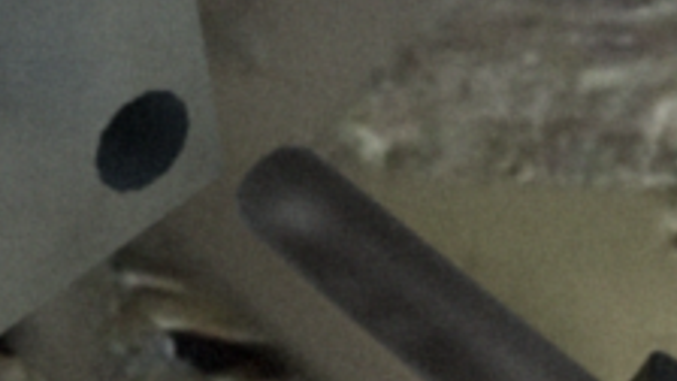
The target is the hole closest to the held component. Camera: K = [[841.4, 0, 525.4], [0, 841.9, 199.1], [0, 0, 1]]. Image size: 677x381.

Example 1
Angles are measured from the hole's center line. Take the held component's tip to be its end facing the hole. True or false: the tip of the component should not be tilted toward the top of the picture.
True

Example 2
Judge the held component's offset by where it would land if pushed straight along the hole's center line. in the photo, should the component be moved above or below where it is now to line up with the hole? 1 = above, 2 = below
2

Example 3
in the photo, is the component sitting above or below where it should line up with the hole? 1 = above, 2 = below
1

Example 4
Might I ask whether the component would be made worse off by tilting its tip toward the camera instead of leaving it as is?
Yes

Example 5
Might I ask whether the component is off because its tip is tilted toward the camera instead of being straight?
Yes

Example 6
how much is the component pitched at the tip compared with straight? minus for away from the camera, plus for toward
+4°
